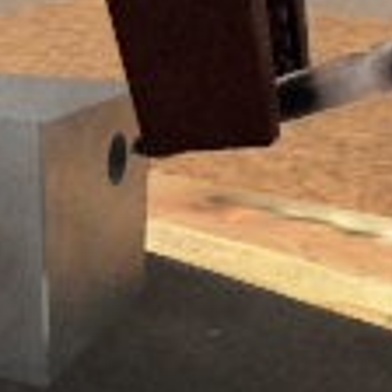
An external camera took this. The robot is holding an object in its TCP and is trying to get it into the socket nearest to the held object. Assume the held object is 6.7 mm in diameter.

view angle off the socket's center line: 69 degrees
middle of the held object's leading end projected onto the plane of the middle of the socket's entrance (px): (106, 147)

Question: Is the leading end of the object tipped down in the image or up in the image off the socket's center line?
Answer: down

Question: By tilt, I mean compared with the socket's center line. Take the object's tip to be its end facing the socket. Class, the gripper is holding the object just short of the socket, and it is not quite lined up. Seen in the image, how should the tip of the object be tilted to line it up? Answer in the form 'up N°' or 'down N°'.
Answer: up 18°
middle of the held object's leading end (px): (131, 149)

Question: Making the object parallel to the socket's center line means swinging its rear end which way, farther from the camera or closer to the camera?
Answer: farther
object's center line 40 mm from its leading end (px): (343, 80)
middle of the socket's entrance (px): (117, 159)

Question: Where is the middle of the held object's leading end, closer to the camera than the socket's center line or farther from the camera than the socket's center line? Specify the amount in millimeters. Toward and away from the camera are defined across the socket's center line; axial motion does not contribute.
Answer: closer, 6.3 mm
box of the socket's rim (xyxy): [107, 132, 126, 186]
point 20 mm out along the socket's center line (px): (217, 170)

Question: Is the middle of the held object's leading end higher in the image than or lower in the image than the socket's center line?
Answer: higher

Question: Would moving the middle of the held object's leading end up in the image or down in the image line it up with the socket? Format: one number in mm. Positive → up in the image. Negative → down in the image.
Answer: -2.2
